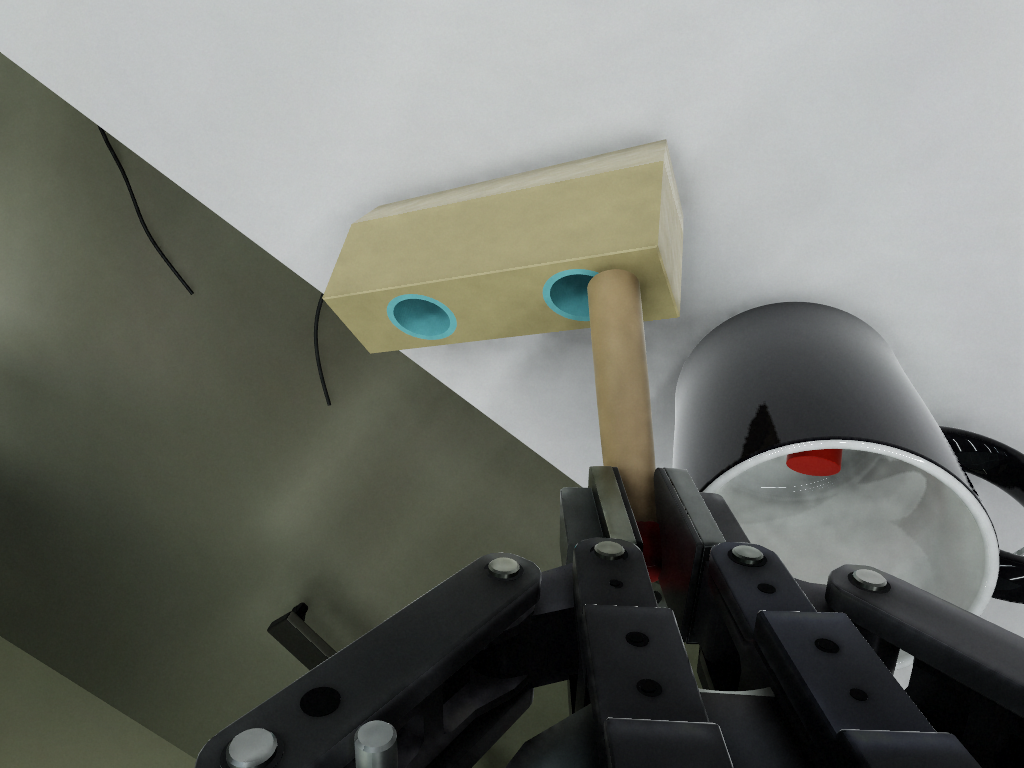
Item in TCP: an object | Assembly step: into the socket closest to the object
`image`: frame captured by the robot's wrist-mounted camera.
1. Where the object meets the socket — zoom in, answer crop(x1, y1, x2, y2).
crop(420, 130, 720, 430)
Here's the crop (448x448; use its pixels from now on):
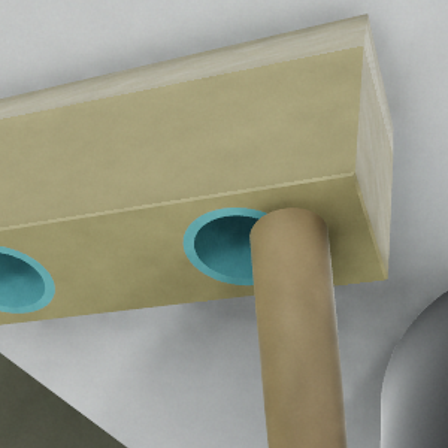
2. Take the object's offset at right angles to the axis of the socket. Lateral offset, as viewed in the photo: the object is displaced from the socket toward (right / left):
Right
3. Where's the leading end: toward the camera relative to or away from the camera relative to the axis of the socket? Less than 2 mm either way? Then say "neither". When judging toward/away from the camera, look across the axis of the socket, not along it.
toward
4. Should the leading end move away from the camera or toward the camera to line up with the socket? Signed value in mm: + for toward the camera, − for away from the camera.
-7.5
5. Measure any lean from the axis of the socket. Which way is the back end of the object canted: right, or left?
It's canted right.
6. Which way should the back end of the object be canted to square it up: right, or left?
It should be canted left.
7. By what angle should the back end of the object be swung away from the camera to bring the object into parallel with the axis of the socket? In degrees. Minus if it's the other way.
+1
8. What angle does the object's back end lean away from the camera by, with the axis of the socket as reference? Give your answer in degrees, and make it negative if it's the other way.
-1
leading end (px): (288, 235)
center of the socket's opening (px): (241, 248)
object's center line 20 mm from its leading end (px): (296, 318)
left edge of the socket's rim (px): (193, 242)
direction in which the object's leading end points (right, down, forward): [0.01, -0.82, 0.57]
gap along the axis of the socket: 1.9 mm
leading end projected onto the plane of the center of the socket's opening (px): (289, 227)
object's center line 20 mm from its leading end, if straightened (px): (279, 318)
